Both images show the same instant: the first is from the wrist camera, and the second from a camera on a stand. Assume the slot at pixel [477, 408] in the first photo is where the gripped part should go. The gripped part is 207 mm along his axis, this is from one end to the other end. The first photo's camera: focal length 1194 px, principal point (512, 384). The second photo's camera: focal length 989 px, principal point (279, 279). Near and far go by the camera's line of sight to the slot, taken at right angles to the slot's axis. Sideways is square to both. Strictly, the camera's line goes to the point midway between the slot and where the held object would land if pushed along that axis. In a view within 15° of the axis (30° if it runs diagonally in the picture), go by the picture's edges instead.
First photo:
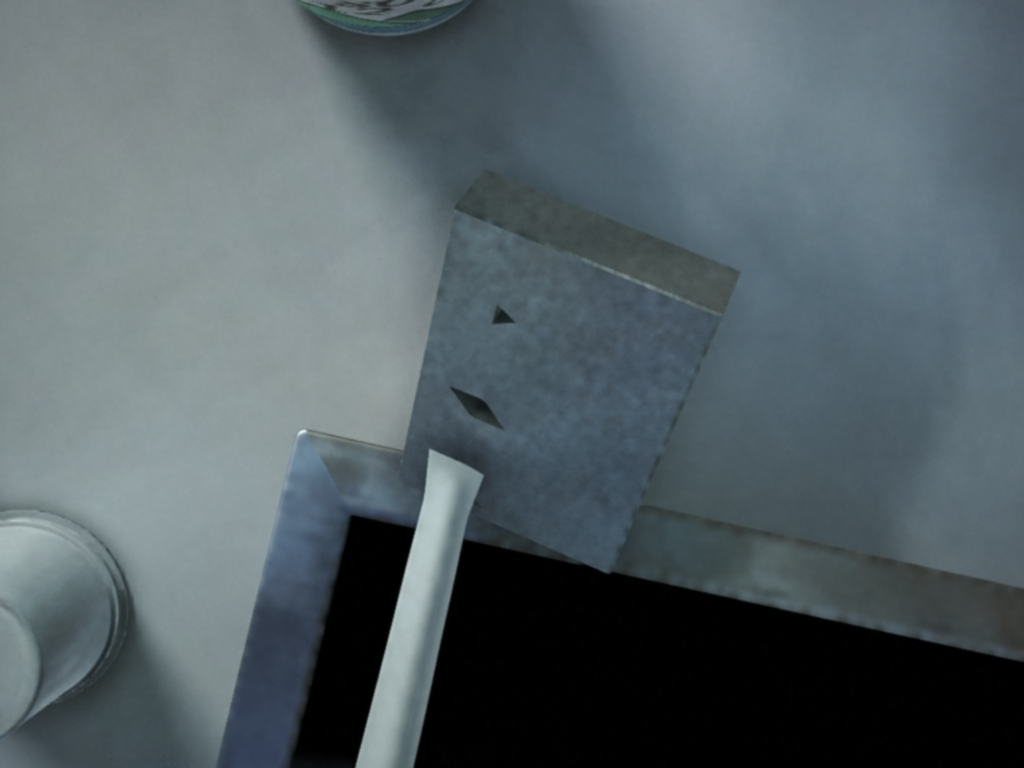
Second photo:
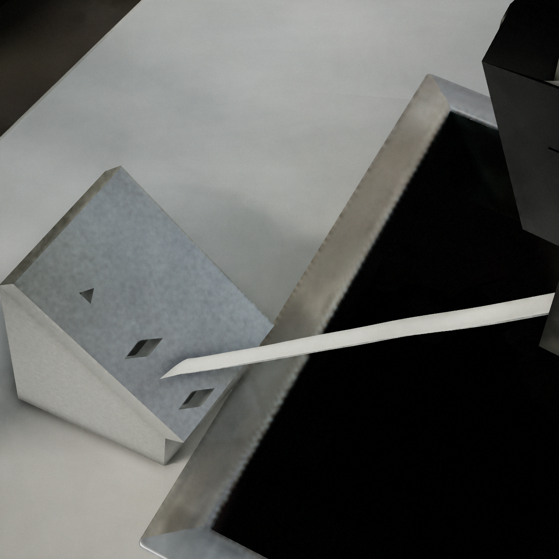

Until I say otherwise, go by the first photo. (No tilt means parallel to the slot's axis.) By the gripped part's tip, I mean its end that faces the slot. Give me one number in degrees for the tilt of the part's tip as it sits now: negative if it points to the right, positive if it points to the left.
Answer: +13.8°
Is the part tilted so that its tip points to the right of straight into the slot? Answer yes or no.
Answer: no
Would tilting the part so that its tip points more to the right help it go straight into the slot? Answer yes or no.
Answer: yes
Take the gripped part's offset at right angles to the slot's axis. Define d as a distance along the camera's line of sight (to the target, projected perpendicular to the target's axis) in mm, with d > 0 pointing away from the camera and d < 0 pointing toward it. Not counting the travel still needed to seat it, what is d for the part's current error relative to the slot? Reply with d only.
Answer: 9.4
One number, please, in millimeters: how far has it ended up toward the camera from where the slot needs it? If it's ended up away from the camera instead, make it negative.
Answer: -9.4 mm
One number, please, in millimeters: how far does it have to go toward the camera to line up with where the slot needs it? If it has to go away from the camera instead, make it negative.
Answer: +9.4 mm
